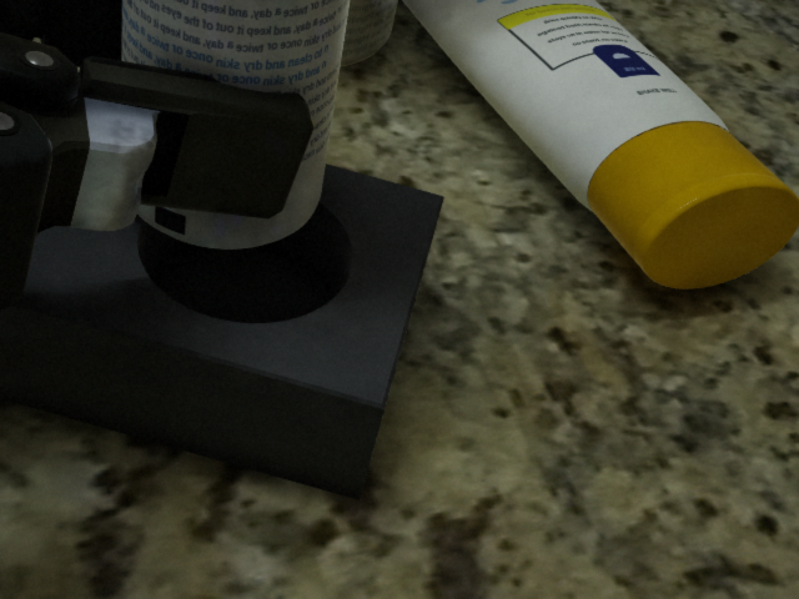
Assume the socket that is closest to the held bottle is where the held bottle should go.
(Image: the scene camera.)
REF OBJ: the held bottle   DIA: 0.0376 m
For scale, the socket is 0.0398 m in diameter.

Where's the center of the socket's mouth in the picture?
(247, 245)
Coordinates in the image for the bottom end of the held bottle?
(221, 195)
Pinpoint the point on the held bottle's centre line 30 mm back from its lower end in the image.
(232, 58)
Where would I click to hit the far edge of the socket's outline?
(253, 177)
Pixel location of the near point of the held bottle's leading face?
(214, 254)
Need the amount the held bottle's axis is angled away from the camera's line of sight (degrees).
53 degrees
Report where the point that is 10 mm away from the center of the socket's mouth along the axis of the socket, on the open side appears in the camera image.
(252, 204)
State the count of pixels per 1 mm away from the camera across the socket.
3.6
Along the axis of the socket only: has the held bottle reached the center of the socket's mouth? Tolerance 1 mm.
yes
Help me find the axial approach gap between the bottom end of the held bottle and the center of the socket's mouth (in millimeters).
0.9 mm
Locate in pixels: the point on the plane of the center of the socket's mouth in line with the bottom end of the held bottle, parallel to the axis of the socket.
(221, 198)
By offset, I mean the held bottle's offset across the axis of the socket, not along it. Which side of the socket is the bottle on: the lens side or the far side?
the far side
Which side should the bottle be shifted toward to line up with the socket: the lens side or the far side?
the lens side
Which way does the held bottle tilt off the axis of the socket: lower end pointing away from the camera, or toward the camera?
toward
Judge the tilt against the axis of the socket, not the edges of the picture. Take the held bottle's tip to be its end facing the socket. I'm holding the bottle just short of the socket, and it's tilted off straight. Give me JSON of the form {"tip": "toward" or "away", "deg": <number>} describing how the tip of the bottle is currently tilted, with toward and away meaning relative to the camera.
{"tip": "toward", "deg": 3}
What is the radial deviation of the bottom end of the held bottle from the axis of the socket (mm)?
13.6 mm
